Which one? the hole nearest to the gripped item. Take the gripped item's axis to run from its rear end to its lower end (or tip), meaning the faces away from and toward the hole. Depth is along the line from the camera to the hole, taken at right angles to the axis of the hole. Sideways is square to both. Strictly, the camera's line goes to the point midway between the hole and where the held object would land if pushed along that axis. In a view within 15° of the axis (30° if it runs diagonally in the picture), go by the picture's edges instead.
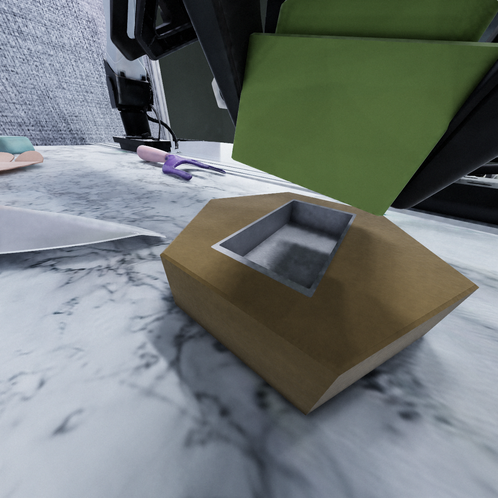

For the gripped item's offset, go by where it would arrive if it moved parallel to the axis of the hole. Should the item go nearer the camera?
No
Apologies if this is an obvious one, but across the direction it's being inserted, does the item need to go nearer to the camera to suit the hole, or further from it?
further
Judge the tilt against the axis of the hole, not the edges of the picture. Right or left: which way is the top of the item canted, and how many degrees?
Right, 10 degrees
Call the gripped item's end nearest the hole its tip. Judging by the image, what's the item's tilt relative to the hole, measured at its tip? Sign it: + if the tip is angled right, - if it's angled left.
-10°
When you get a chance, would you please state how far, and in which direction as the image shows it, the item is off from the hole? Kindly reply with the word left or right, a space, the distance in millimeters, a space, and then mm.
right 6 mm
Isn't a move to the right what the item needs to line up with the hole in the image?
No
